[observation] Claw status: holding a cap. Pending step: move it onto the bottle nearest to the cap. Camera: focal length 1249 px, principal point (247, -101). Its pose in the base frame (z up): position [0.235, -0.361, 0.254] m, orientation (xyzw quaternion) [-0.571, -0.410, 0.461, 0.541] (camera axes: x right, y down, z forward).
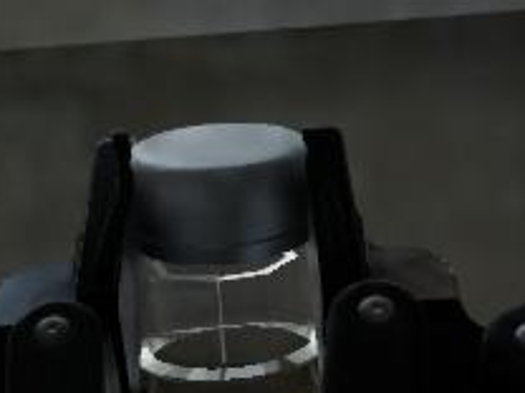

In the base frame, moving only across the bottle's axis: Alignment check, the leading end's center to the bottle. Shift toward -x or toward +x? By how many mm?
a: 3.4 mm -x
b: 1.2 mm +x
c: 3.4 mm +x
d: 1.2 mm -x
a

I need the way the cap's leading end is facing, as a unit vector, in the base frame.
[-0.08, 0.00, -1.00]

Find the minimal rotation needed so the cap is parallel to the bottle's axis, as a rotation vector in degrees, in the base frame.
[0, -5, 0]

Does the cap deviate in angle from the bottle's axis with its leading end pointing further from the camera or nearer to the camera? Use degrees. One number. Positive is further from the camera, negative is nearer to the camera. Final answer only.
4.5

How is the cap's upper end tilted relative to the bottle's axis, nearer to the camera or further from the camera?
nearer

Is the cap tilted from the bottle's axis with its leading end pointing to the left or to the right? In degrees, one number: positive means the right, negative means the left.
-1.1

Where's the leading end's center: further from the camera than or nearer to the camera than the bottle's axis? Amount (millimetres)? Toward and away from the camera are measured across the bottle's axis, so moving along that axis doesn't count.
3.4 mm nearer

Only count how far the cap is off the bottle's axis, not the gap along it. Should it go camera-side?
No.

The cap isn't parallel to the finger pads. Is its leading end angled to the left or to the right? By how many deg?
0.2° left

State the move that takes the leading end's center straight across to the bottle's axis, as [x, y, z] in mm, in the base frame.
[-3.4, 0.4, 0.0]
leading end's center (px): (223, 233)
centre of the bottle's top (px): (223, 259)
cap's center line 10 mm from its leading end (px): (219, 169)
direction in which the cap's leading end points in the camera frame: [0.06, 1.00, 0.07]

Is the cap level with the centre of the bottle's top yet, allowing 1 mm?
no
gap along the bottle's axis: 5.0 mm
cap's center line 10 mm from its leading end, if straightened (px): (218, 168)
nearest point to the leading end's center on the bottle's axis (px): (221, 227)
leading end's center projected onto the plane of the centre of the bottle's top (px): (226, 265)
